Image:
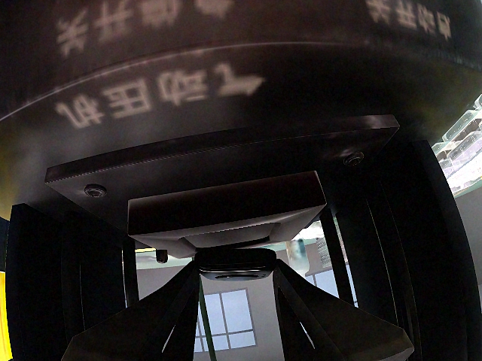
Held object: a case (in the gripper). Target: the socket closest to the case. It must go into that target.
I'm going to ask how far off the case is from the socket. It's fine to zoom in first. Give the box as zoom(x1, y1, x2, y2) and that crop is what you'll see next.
zoom(130, 140, 310, 320)
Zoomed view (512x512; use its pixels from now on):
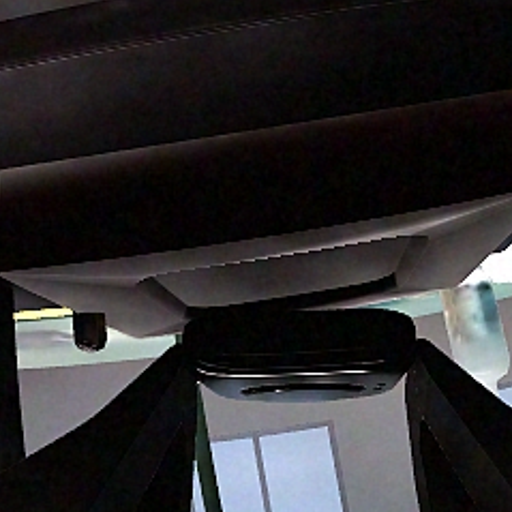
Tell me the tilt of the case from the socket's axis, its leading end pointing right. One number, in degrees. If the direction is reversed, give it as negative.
8
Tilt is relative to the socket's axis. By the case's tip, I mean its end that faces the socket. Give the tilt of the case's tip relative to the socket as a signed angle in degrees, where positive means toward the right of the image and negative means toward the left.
+8°
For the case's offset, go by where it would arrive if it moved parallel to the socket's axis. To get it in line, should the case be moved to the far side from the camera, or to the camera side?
To the camera side, 3.8 mm.
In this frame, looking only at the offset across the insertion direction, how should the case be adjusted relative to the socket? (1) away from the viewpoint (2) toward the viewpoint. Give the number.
2
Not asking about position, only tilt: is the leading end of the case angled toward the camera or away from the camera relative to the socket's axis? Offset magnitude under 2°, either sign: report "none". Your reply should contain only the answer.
away
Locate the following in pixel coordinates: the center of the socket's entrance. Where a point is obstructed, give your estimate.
[288, 288]
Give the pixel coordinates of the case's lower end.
[301, 336]
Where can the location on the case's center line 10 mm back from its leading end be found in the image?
[302, 389]
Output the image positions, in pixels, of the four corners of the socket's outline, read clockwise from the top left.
[121, 279], [439, 228], [400, 291], [189, 325]
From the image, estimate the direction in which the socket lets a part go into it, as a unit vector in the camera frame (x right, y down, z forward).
[-0.17, -0.89, 0.43]
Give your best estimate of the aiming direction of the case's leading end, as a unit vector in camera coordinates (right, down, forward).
[-0.04, -0.86, 0.51]
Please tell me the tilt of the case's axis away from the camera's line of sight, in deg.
78°
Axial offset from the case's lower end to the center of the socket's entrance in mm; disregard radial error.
8.7 mm
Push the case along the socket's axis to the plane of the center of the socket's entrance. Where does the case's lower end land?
[293, 291]
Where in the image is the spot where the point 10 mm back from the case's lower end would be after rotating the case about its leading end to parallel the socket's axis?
[310, 388]
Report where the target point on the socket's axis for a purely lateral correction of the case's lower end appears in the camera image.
[296, 334]
